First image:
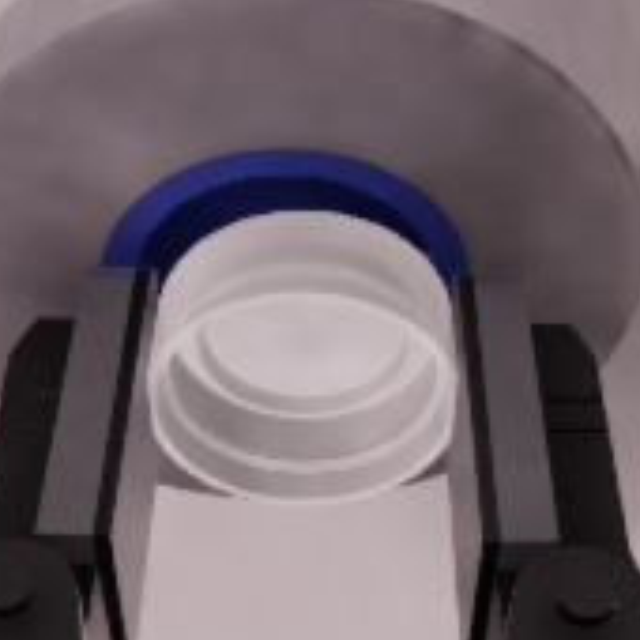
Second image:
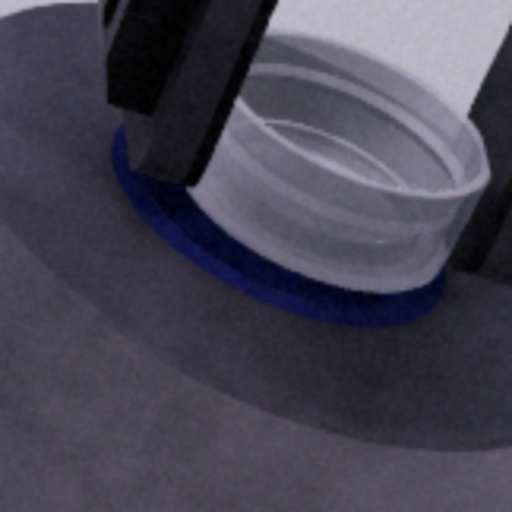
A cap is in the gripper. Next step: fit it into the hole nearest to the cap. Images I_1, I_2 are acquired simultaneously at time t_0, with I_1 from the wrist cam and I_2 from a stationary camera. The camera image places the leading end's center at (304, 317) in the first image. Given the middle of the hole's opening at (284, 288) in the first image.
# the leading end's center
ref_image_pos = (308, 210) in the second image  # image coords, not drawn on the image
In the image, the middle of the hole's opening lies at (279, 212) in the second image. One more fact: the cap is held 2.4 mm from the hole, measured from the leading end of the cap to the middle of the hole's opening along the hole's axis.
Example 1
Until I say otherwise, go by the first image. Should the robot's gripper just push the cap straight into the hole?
No. Tilt the cap's rear end 3° away from the camera, pivoting on its leading end. Shift the cap 2.2 mm left and 2.1 mm towards the camera. Then slide it straight in.
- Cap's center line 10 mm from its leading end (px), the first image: (303, 385)
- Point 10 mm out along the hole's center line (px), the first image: (284, 358)
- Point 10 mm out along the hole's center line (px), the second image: (317, 139)
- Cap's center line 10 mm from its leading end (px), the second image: (344, 134)
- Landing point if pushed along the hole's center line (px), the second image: (299, 228)
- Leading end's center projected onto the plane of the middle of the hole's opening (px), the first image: (304, 301)
